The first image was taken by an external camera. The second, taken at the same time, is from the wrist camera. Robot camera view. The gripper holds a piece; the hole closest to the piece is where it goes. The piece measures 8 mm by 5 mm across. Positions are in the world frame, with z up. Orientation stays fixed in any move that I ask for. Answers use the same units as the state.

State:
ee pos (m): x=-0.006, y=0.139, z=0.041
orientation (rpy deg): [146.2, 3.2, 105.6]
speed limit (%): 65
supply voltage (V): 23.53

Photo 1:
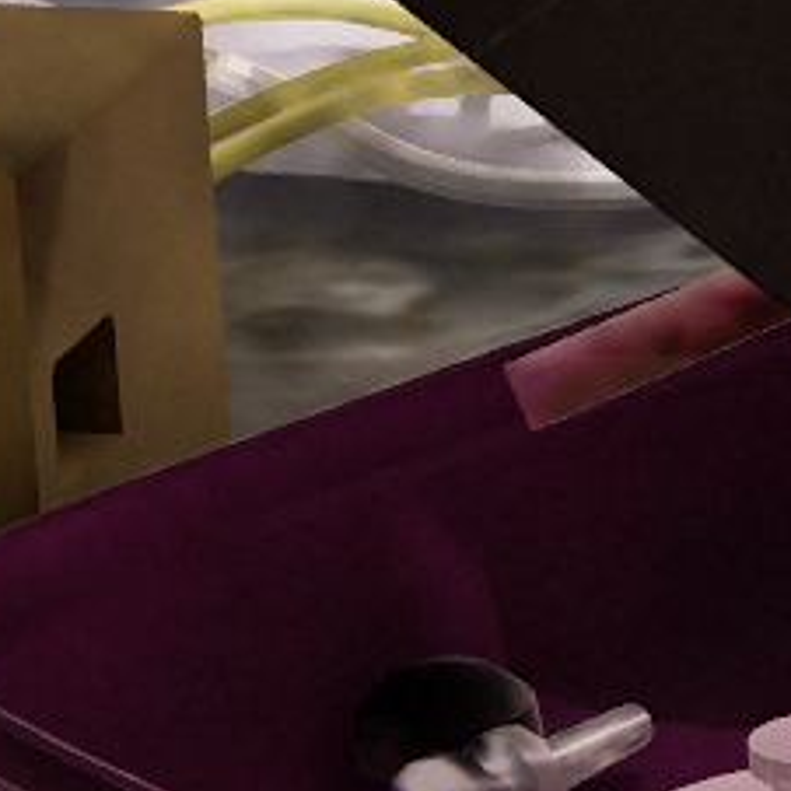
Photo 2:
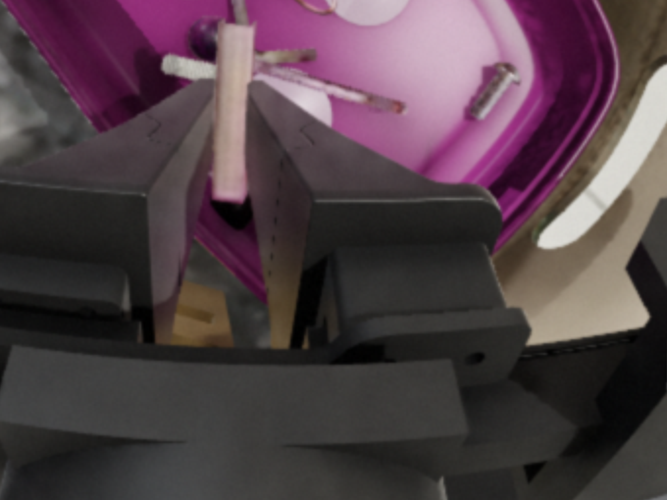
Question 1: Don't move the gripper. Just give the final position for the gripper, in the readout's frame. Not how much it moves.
x=-0.006, y=0.139, z=0.041
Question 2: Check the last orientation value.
[146.2, 3.2, 105.6]
